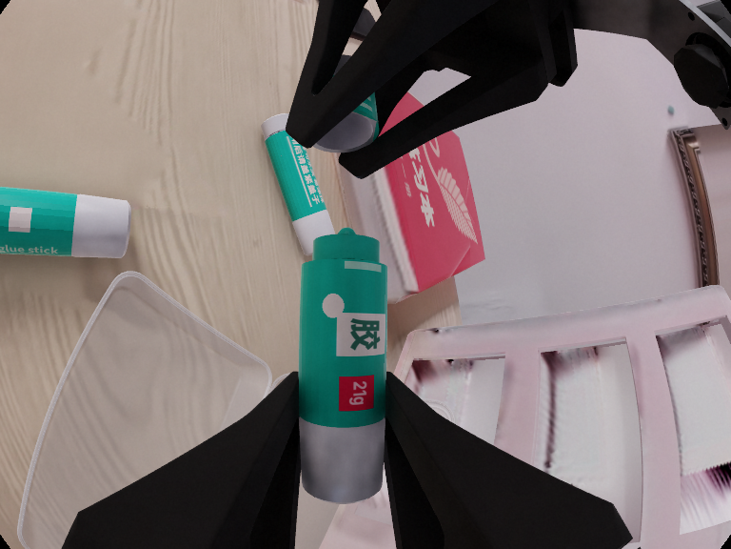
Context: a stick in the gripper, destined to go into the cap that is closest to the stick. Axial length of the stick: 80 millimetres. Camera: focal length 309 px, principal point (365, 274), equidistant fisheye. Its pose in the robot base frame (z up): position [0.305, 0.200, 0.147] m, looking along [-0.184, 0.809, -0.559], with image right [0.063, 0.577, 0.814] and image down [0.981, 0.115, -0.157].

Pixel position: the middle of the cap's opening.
(341, 132)

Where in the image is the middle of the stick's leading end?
(346, 227)

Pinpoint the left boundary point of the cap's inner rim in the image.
(310, 134)

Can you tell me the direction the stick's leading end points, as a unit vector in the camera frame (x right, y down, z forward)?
[0.01, -0.99, 0.15]

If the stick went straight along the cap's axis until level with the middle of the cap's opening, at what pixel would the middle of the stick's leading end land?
(341, 136)

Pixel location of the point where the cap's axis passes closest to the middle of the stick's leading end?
(346, 224)

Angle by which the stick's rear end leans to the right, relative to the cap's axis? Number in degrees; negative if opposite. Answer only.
-4.9

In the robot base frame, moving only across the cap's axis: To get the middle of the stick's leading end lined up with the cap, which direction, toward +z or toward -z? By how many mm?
1 mm +z

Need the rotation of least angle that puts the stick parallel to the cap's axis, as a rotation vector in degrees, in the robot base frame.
[0, -5, 1]

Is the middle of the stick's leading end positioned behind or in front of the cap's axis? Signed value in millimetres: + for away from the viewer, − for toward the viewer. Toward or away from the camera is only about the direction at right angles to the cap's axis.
2

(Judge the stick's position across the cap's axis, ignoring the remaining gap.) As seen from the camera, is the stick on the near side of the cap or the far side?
far

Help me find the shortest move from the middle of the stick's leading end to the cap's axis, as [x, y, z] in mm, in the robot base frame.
[0.0, -1.9, 1.5]

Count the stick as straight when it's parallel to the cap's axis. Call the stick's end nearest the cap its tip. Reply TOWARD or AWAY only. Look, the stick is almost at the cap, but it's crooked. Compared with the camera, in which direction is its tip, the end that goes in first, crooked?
TOWARD

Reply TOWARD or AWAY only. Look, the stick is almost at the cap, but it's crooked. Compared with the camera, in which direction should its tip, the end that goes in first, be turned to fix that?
AWAY

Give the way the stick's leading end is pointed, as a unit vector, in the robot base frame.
[-1.00, 0.02, 0.08]
